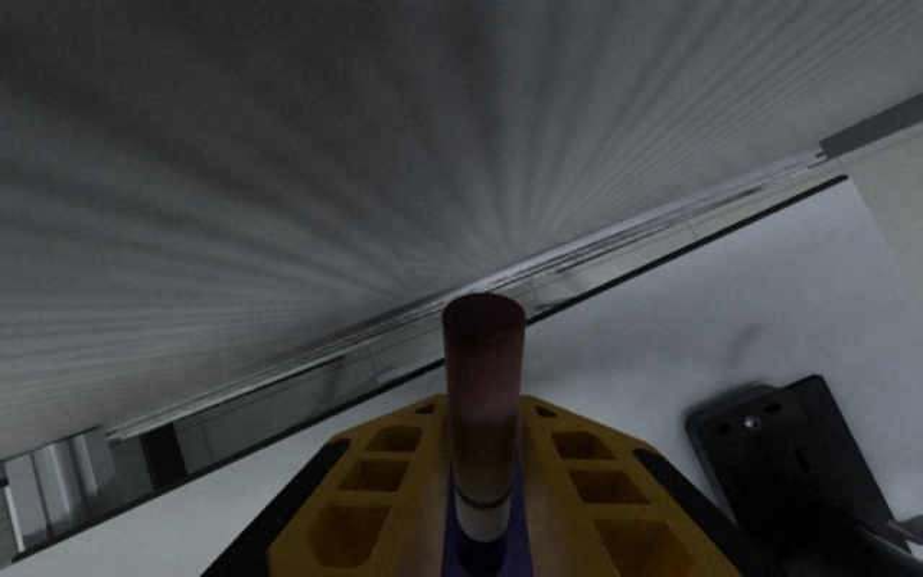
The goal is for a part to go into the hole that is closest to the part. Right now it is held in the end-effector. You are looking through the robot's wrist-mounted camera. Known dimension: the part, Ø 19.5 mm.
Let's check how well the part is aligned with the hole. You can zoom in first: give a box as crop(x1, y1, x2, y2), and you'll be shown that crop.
crop(320, 307, 590, 577)
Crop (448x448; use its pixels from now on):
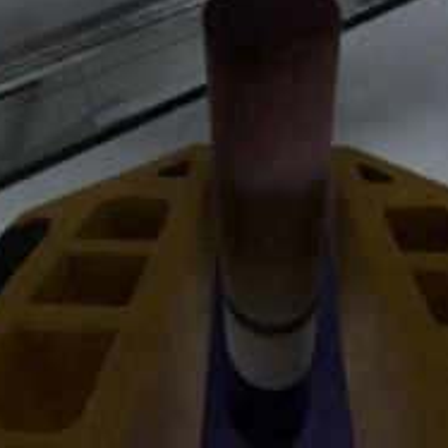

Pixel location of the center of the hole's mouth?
[266, 393]

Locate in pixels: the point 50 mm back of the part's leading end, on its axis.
[270, 188]

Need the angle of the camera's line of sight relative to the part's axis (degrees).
24 degrees

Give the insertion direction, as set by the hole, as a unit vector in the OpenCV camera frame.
[-0.05, 0.90, 0.44]

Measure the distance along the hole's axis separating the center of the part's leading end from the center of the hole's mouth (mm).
20.5 mm

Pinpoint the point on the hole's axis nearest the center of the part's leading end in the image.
[274, 347]

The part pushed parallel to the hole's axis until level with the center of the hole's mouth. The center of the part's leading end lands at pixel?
[263, 382]

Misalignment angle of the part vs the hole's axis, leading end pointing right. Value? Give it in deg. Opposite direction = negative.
4

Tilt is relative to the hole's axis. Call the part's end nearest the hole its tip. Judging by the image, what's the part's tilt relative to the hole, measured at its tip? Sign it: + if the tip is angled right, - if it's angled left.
4°

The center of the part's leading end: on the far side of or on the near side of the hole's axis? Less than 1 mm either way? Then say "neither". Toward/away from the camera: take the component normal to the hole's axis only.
far side

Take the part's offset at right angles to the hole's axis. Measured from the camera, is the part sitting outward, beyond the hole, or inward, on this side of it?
Outward
